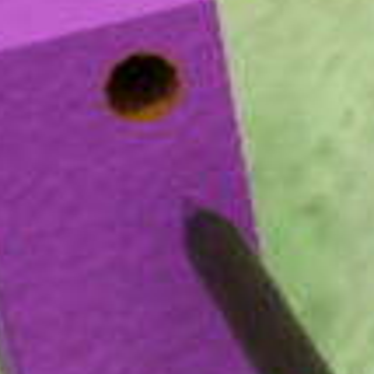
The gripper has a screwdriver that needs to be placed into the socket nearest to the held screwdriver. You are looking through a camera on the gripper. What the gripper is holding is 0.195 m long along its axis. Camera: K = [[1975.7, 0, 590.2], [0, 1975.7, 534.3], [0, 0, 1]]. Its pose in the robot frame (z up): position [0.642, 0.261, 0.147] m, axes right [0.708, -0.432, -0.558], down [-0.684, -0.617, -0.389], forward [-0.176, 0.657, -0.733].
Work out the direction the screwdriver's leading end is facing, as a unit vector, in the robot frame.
[-0.01, 1.00, -0.01]

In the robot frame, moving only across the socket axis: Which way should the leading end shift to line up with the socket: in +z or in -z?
+z

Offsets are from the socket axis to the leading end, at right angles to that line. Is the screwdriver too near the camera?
No

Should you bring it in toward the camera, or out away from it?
In toward the camera

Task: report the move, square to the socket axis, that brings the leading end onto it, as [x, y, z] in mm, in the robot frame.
[4.6, 0.0, 6.9]
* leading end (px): (182, 193)
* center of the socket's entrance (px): (142, 87)
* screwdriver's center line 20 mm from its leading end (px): (247, 299)
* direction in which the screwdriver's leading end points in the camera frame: [-0.44, -0.60, 0.67]
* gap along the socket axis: 7.0 mm
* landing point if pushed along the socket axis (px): (161, 158)
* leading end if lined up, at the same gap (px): (163, 121)
